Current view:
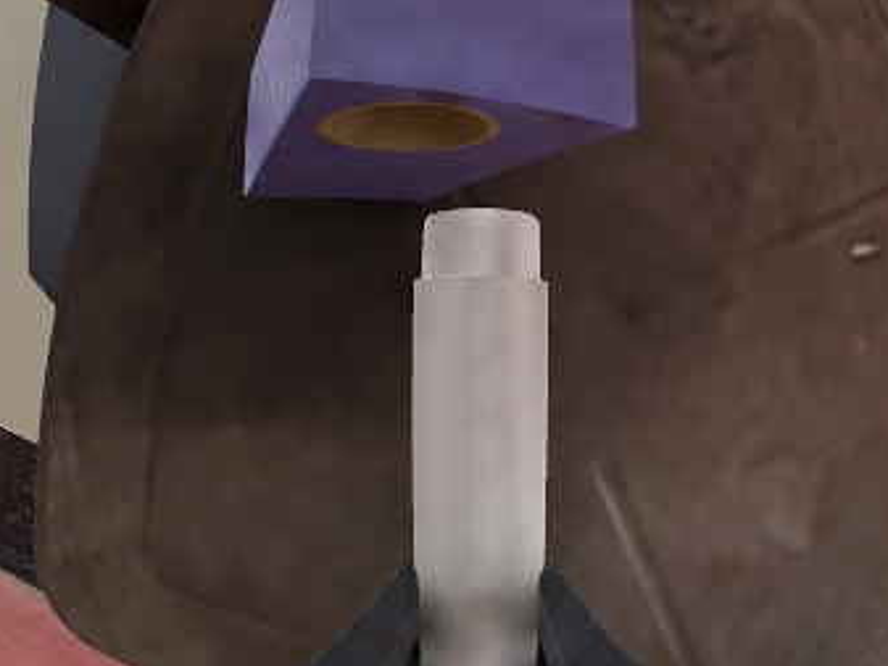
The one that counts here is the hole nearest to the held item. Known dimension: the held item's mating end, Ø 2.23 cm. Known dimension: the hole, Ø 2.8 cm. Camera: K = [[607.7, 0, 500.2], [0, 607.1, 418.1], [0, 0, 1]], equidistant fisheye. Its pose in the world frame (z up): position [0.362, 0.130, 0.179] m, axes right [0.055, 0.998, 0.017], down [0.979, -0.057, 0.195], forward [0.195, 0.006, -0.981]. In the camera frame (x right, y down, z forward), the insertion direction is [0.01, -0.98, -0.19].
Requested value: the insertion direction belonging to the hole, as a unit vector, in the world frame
[-1.00, 0.06, 0.00]

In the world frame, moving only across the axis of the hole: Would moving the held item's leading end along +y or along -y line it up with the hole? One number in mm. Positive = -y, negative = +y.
12.5

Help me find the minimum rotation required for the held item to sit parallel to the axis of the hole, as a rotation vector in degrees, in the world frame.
[0, 3, 0]

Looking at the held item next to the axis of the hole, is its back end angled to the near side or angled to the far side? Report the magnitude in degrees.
Near side, 2.8°

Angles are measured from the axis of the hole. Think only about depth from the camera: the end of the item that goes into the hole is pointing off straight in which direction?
Away from the camera

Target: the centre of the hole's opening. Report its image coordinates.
x=408, y=129

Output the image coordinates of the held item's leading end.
x=481, y=218

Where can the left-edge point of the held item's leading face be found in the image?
x=424, y=218

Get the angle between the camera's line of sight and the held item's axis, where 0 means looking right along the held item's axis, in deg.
79.6°

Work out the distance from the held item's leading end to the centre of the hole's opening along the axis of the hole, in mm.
15.7 mm

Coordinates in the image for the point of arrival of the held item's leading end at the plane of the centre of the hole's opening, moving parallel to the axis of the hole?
x=482, y=129

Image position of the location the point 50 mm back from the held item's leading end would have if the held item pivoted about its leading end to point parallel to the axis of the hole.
x=481, y=509
